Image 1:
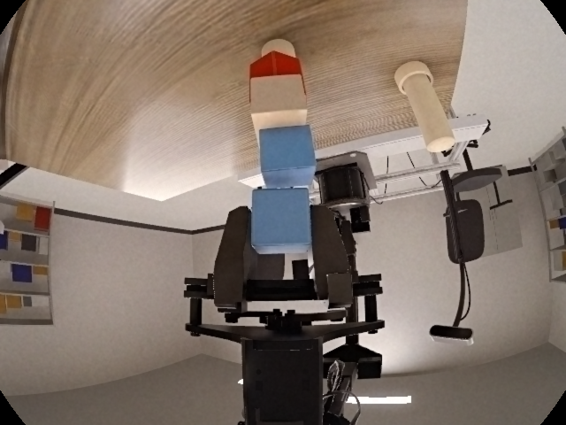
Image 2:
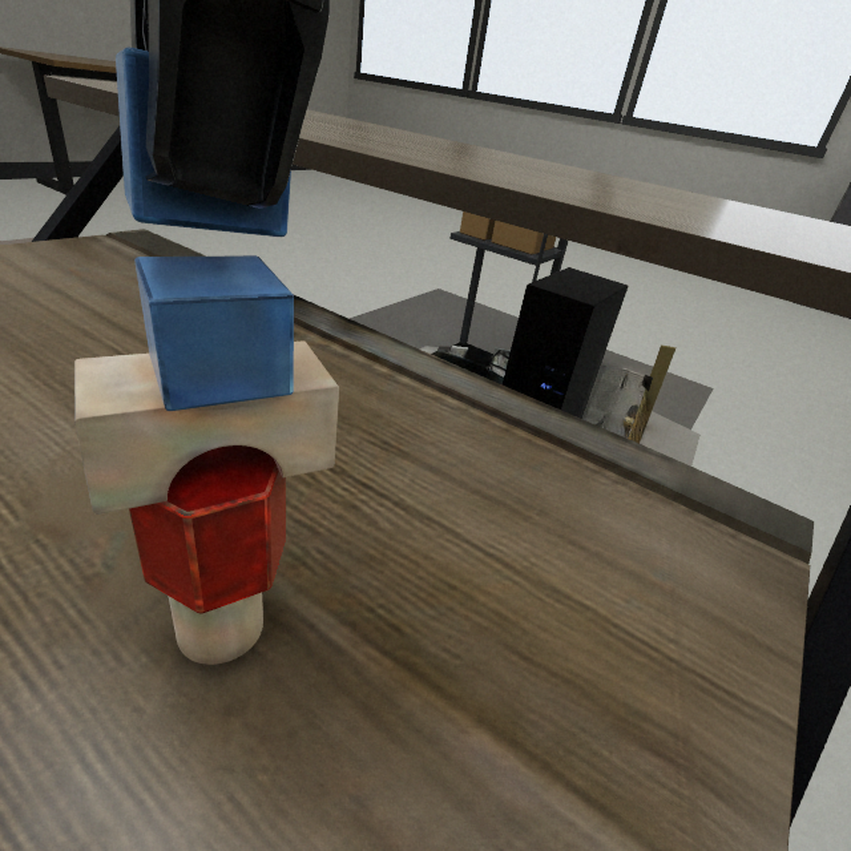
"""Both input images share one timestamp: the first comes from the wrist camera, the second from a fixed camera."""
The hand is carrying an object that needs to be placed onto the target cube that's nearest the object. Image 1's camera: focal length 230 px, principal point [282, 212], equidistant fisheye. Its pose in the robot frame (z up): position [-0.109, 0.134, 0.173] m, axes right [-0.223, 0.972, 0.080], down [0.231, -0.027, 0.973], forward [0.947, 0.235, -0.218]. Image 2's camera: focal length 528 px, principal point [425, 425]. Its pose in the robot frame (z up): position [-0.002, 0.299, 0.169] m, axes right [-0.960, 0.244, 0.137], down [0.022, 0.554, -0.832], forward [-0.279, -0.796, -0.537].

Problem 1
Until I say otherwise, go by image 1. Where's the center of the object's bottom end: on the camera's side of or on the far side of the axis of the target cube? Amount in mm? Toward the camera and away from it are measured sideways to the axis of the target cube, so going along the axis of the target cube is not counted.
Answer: camera's side, 0.3 mm
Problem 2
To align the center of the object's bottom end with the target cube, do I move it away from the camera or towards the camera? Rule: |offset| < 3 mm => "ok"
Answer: ok
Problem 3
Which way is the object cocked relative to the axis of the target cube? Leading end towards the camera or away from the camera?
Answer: away
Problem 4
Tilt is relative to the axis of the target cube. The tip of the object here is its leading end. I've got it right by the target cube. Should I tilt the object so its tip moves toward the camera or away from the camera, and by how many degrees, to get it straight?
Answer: Tip toward the camera, 5°
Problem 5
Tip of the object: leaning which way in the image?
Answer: Right
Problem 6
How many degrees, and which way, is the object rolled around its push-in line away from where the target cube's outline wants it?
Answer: 2° clockwise.
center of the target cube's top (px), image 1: [288, 179]
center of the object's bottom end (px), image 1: [280, 198]
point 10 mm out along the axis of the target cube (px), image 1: [290, 195]
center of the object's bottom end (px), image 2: [204, 218]
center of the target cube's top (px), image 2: [212, 274]
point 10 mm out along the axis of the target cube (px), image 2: [208, 230]
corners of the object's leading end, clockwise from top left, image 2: [124, 198], [258, 214], [288, 239], [131, 223]
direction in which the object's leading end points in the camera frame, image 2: [-0.19, 0.87, 0.45]
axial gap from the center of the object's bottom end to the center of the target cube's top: 11.2 mm
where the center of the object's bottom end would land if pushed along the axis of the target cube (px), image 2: [208, 266]
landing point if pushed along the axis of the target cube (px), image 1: [279, 179]
